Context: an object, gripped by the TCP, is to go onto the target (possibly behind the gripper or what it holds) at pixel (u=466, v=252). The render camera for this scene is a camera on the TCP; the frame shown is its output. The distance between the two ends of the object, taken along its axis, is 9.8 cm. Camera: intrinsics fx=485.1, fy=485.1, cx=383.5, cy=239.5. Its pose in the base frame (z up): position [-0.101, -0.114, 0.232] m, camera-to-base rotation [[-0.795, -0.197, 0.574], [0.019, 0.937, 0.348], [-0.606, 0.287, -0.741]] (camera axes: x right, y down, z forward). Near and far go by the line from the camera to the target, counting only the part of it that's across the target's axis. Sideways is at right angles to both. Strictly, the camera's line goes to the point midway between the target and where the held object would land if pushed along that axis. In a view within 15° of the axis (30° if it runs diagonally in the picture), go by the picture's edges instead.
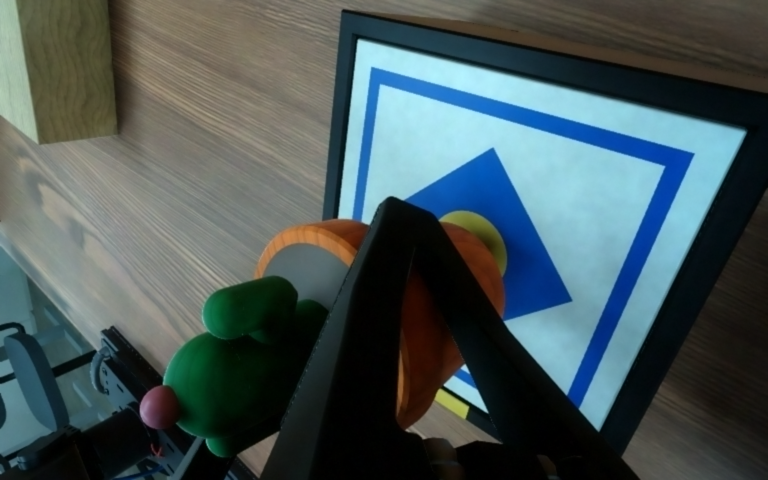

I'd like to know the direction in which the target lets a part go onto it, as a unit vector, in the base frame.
[0.00, 0.00, -1.00]
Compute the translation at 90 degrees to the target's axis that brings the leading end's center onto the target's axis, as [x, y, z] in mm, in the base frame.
[0.4, -7.4, 0.0]
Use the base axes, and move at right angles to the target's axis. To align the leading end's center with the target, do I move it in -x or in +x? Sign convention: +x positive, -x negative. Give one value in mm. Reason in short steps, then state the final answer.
Move down in the image ≈ -5.7 mm, along [-0.68, 0.74, 0.00]
Move away from the camera ≈ -4.7 mm, along [0.74, 0.68, 0.00]
x: -5.7 × -0.68 + -4.7 × 0.74 = 0.4 mm
Answer: 0.4
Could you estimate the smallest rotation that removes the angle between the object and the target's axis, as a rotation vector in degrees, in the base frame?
[-6, -5, 0]
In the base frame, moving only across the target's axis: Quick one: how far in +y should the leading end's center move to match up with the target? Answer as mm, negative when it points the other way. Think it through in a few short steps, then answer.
Move down in the image ≈ -5.7 mm, along [-0.68, 0.74, 0.00]
Move away from the camera ≈ -4.7 mm, along [0.74, 0.68, 0.00]
y: -5.7 × 0.74 + -4.7 × 0.68 = -7.4 mm
Answer: -7.4
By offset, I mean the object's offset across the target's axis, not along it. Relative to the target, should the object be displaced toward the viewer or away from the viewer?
Toward the viewer
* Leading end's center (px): [445, 286]
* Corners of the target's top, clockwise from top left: [356, 37], [749, 129], [579, 473], [326, 313]
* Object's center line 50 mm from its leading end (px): [334, 334]
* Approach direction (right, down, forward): [0.61, -0.29, 0.74]
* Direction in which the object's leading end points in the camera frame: [0.67, -0.17, 0.73]
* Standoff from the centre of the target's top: 14.4 mm
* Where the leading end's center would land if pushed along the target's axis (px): [466, 272]
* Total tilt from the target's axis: 7 degrees
